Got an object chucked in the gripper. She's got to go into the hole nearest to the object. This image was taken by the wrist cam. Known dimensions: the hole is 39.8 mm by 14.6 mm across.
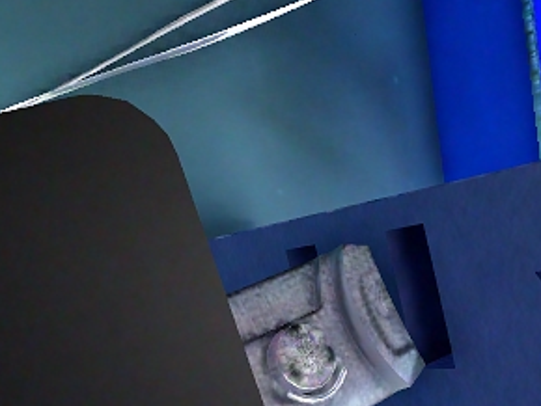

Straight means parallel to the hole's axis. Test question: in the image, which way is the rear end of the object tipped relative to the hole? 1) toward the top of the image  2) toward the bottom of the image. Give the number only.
2

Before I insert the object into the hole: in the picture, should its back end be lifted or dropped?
Lifted

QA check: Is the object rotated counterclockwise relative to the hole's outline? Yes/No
Yes

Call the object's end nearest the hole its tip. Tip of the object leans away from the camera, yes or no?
No

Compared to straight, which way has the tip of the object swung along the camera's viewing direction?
Toward the camera

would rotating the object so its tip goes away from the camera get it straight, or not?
yes
